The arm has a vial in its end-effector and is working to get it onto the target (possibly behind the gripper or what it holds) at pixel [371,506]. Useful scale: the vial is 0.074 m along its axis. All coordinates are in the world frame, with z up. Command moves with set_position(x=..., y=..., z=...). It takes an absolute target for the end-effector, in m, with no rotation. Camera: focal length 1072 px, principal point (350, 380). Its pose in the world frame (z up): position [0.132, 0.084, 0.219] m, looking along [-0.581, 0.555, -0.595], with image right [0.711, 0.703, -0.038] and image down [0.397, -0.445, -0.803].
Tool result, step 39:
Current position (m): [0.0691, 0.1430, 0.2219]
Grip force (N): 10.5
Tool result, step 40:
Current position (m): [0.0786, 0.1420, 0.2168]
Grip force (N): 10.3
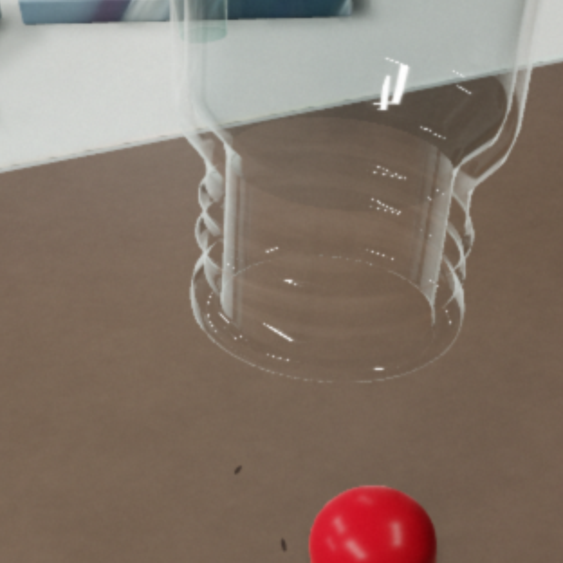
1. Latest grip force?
10.3 N

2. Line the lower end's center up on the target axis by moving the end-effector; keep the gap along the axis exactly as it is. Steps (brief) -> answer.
Now at [0.0786, 0.1420, 0.2168]
Move by [0.0037, 0.0010, 0.0000]
x: 0.0786 + 0.0037 = 0.0823
y: 0.1420 + 0.0010 = 0.1430
z: 0.2168 + 0.0000 = 0.2168
Final answer: set_position(x=0.0823, y=0.1430, z=0.2168)
